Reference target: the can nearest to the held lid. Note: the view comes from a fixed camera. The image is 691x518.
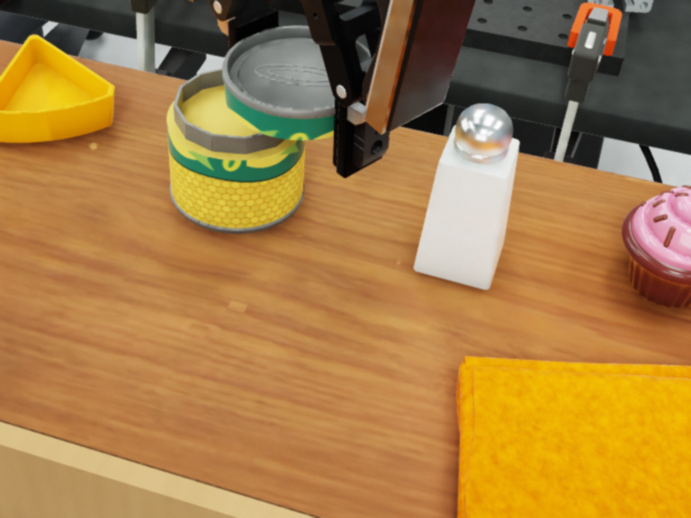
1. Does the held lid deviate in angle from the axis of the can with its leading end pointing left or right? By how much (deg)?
1° right

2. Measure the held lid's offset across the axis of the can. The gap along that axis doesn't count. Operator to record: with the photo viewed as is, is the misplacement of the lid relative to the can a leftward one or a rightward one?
Rightward

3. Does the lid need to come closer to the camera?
No.

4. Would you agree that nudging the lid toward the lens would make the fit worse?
Yes
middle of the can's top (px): x=236, y=100
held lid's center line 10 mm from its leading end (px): x=300, y=74
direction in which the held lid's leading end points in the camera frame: [-0.04, 0.72, 0.69]
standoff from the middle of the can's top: 19 mm
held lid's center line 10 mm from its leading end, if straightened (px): x=301, y=74
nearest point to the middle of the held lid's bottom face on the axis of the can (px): x=236, y=63
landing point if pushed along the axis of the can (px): x=298, y=132
